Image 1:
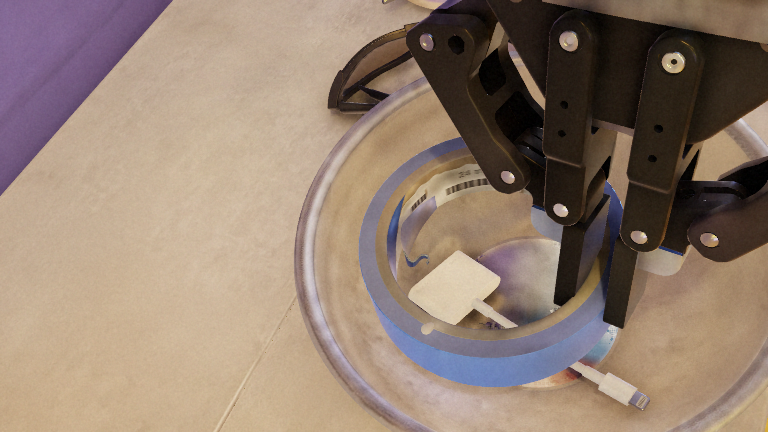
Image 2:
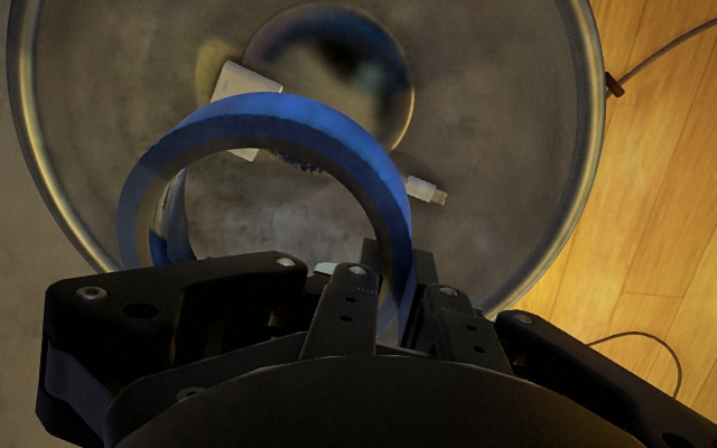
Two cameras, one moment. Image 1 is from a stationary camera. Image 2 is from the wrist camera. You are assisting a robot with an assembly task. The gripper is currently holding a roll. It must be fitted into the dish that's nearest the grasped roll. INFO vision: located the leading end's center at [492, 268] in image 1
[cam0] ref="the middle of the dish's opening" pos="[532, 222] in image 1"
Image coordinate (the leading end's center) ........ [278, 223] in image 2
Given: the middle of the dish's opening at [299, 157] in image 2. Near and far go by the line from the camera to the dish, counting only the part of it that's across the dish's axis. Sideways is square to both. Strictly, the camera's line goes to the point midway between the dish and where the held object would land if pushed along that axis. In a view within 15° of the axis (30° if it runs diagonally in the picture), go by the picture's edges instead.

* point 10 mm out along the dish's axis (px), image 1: [532, 207]
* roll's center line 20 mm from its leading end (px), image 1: [490, 240]
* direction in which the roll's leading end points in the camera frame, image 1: [0.17, 0.57, 0.80]
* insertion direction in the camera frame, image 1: [0.18, 0.57, 0.80]
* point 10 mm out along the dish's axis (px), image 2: [295, 169]
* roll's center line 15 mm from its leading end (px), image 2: [269, 245]
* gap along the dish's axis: 0.0012 m
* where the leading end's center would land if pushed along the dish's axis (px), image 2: [279, 222]
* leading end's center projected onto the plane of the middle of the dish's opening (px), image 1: [493, 270]
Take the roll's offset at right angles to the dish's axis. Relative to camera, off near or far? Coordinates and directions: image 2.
Far
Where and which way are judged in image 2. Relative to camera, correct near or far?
Near
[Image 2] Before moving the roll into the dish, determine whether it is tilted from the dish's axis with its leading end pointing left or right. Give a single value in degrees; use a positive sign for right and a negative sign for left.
0
